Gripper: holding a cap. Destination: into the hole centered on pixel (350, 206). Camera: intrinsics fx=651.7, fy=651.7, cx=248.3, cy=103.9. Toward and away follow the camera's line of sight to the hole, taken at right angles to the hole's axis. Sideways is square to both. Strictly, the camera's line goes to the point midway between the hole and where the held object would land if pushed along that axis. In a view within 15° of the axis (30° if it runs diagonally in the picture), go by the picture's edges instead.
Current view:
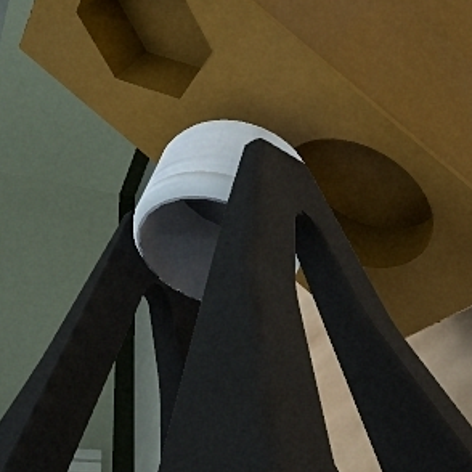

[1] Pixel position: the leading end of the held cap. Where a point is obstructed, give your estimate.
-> [237, 177]

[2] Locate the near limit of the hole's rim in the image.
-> [388, 157]

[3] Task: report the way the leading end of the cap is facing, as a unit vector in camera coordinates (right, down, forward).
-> [0.21, -0.57, 0.80]

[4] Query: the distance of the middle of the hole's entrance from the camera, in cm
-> 14.1 cm

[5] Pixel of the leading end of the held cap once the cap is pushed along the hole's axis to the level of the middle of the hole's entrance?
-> [254, 155]

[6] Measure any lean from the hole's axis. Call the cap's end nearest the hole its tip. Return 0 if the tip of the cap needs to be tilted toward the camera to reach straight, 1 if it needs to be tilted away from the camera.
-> 0

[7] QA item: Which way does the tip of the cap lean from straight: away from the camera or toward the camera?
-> The tip leans 6° away from the camera.

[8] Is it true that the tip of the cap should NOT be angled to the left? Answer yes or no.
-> yes

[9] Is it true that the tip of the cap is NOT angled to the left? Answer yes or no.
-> no

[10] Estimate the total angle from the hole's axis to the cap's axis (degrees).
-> 15 degrees
